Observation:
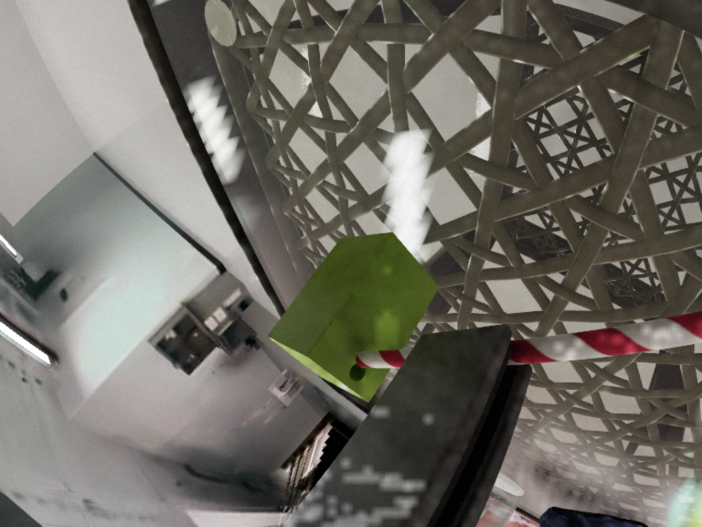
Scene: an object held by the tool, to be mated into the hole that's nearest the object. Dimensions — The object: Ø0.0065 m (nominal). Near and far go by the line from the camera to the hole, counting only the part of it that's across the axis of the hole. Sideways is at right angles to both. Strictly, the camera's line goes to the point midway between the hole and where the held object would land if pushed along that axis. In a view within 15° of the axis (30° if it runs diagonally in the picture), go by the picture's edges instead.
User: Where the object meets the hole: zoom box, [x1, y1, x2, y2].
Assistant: [310, 300, 410, 400]
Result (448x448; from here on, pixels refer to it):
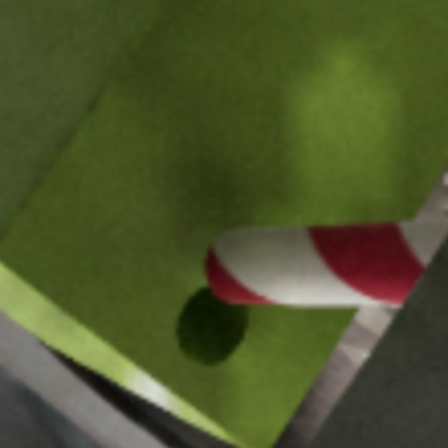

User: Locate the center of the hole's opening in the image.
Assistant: [212, 325]

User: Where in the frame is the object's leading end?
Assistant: [234, 266]

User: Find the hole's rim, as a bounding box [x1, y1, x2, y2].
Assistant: [176, 283, 247, 365]

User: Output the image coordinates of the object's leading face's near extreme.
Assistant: [206, 254]

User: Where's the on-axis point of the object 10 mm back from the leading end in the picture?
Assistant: [309, 265]

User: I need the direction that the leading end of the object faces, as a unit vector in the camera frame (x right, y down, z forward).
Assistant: [-0.59, 0.21, 0.78]

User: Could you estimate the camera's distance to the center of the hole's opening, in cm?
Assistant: 14.4 cm

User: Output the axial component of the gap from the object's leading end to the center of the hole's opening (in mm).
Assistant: 1.7

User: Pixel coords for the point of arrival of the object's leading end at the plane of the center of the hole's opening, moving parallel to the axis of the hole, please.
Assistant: [223, 262]

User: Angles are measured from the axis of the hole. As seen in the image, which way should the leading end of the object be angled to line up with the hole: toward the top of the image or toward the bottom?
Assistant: top

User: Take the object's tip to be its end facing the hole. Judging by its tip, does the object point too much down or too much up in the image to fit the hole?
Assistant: down
